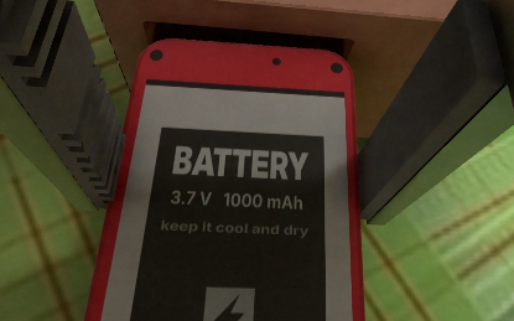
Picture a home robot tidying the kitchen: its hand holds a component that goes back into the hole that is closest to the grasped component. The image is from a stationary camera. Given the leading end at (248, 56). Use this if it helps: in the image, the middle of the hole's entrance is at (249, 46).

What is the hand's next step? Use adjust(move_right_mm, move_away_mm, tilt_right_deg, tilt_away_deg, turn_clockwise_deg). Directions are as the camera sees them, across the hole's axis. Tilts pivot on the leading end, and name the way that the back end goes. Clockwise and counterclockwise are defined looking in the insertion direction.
adjust(0.0, 0.2, 0, 0, 1)
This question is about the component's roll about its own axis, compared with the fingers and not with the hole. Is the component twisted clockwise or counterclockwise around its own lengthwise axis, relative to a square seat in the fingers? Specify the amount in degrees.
Counterclockwise, 2 degrees
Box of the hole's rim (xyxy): [141, 20, 355, 68]
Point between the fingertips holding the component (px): (239, 185)
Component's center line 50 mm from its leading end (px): (230, 297)
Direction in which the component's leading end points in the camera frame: [0.01, -0.87, 0.49]
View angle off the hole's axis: 58 degrees
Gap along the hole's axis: 3.0 mm
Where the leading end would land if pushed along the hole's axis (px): (249, 45)
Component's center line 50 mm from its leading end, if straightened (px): (228, 297)
